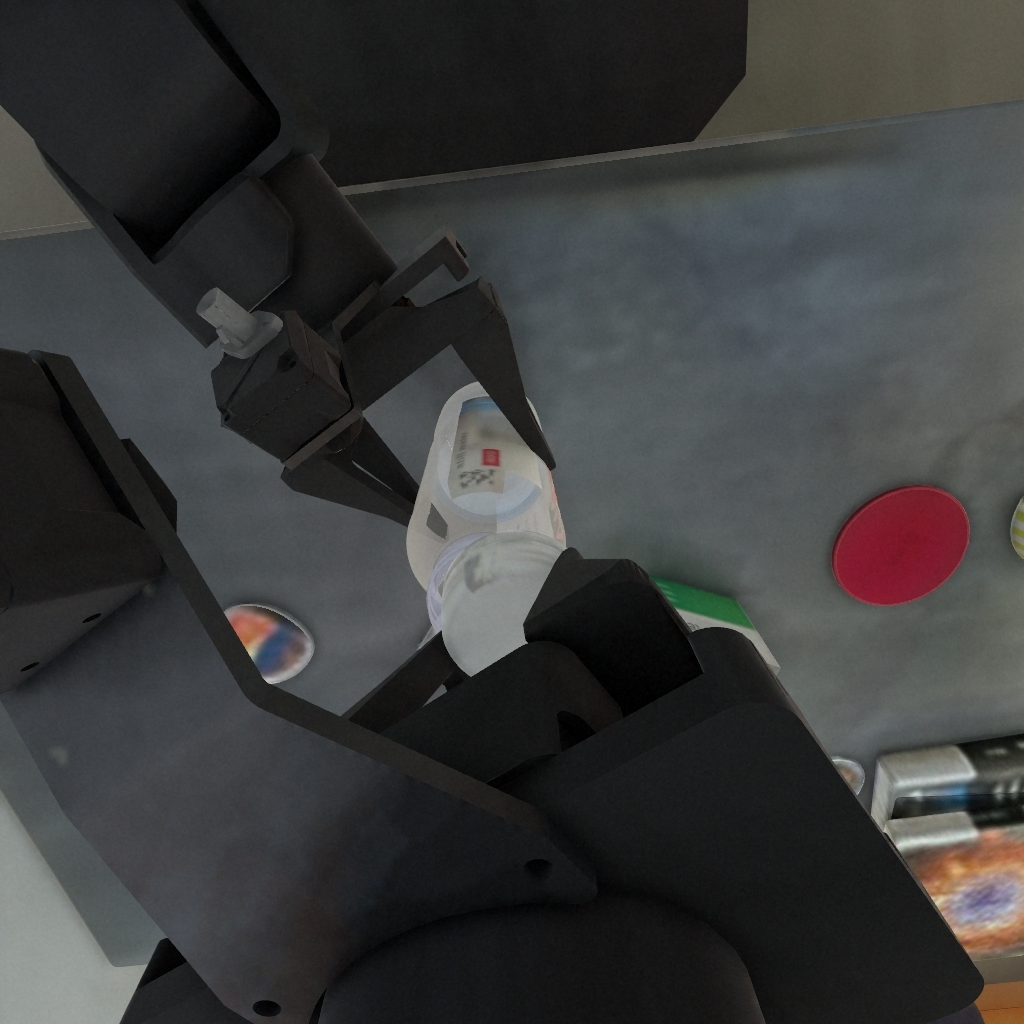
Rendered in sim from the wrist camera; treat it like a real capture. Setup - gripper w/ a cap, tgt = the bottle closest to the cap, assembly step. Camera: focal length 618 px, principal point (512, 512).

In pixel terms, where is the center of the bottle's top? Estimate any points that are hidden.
(485, 609)

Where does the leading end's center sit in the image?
(515, 592)

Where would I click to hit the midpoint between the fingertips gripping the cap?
(518, 606)

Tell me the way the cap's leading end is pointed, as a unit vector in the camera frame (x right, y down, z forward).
[-0.02, -0.41, 0.91]

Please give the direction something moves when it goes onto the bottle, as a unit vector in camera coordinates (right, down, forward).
[-0.03, -0.41, 0.91]

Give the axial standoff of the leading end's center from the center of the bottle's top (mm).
4 mm

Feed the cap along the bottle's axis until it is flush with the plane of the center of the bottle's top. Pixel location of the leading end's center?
(514, 585)

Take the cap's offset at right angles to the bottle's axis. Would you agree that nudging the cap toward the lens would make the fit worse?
Yes

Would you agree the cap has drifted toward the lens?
Yes

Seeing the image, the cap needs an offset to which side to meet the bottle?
The left
